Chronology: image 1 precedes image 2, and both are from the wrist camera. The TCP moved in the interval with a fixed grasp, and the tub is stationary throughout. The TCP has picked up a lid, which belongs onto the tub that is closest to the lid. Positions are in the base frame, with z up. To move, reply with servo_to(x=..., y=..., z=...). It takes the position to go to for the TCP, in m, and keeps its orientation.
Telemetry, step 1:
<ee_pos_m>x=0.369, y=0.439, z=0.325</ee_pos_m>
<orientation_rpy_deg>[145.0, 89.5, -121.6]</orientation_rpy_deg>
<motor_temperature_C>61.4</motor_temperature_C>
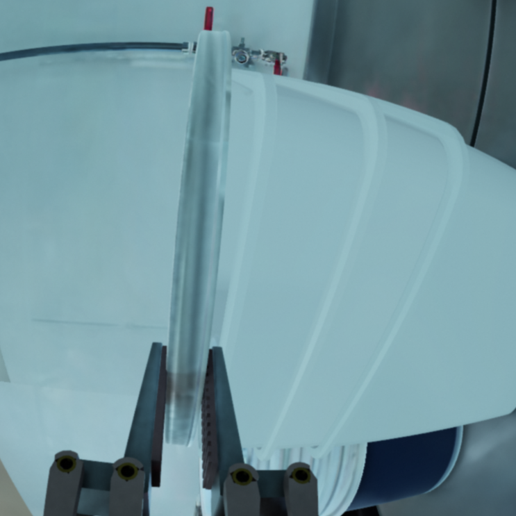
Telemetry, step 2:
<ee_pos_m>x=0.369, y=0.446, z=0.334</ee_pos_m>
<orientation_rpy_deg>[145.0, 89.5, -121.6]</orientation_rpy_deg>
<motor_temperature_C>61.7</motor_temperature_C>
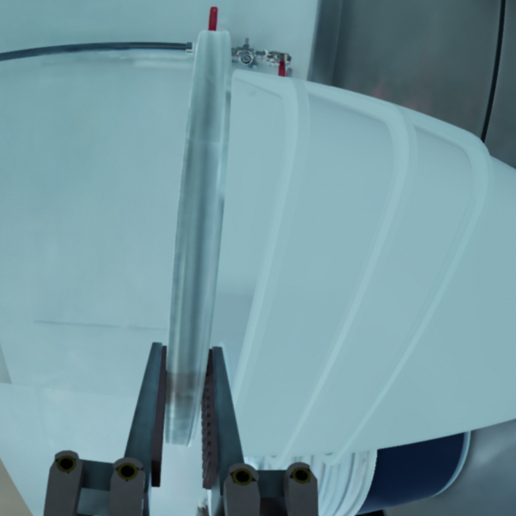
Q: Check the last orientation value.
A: [145.0, 89.5, -121.6]
